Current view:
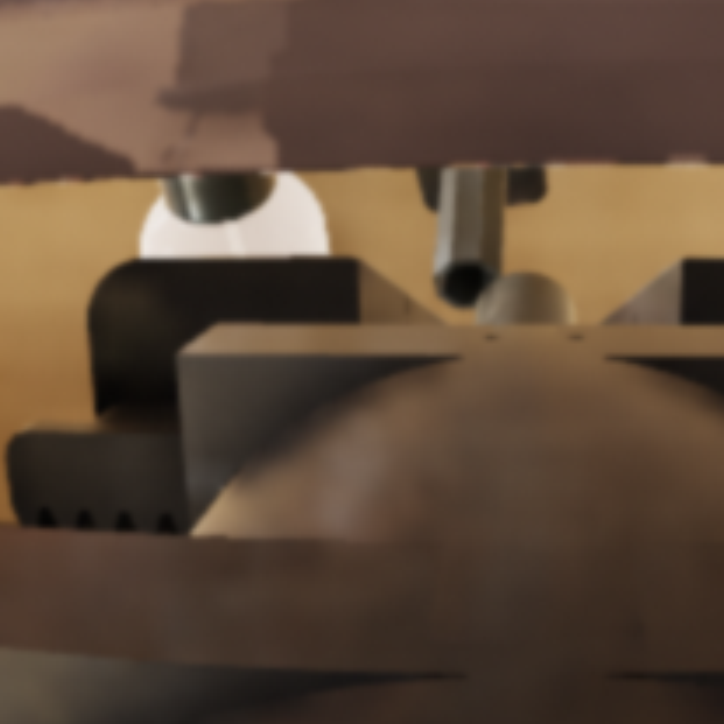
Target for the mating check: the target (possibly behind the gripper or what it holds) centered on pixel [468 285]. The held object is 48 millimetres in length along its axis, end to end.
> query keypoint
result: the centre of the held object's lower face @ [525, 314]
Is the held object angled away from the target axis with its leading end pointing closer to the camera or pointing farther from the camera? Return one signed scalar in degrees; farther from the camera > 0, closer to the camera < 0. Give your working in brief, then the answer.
If it were straight, the held object would be seen about 45° from end-on
It's seen about 33° from end-on
Its rear end leans 45 - 33 = 12° closer to the camera, so its leading end points farther from the camera
Final answer: +12
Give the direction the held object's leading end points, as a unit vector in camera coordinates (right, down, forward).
[-0.02, -0.56, 0.83]
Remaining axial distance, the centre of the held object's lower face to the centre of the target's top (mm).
7.2 mm
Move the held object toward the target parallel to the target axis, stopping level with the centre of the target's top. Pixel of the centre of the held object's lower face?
[524, 285]
